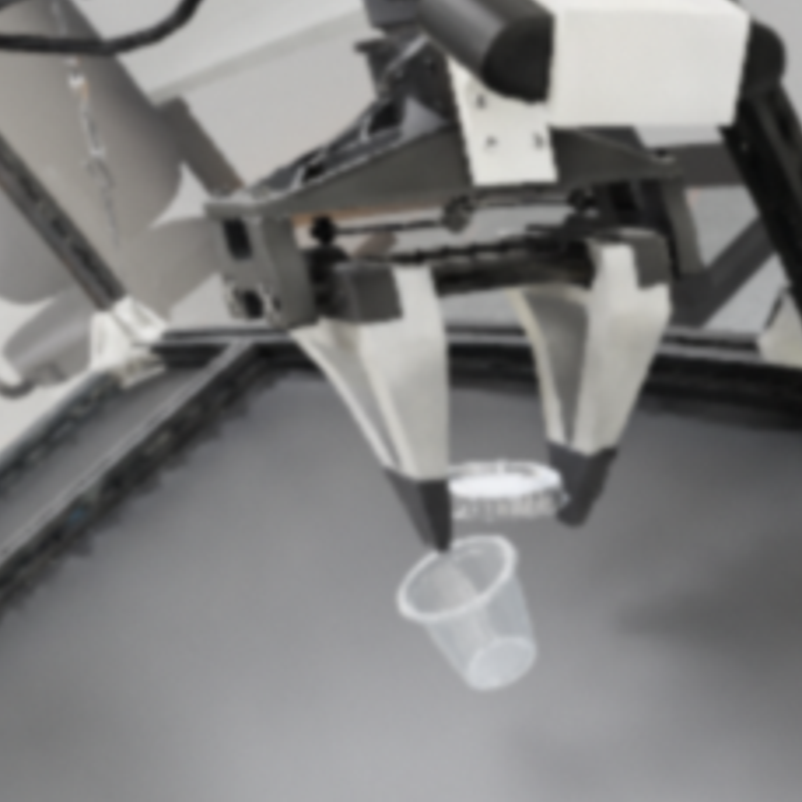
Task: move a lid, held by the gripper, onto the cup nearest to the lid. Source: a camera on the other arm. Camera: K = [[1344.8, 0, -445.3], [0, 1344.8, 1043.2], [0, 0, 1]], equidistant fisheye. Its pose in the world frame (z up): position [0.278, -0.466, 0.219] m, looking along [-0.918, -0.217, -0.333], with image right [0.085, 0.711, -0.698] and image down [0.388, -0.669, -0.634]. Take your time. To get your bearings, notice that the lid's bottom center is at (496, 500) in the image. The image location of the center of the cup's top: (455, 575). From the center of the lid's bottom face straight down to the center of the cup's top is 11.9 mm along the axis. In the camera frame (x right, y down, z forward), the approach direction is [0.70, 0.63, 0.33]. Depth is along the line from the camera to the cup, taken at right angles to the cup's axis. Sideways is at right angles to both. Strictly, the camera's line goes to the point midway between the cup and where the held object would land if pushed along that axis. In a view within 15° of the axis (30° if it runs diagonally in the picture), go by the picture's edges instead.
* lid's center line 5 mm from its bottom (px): (495, 484)
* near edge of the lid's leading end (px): (514, 519)
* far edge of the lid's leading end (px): (481, 482)
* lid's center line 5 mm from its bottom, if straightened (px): (489, 486)
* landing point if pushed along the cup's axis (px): (512, 530)

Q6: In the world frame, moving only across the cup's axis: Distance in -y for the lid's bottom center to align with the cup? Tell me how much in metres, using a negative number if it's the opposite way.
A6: 0.0248

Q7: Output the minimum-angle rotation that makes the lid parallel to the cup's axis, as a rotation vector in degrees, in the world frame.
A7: [24, -6, 0]

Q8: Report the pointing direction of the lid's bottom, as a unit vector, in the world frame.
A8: [-0.09, -0.40, -0.91]

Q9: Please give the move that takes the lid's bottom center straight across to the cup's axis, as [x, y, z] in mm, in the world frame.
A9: [-7.0, -24.8, 0.0]

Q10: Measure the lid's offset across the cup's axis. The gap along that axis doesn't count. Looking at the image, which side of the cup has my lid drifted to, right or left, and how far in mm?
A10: Right, 24.3 mm

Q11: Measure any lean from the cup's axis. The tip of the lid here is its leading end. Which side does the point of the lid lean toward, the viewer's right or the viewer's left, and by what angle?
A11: The viewer's left, 22.5°

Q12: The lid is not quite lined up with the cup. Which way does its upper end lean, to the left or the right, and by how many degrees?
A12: To the right, 22.5°
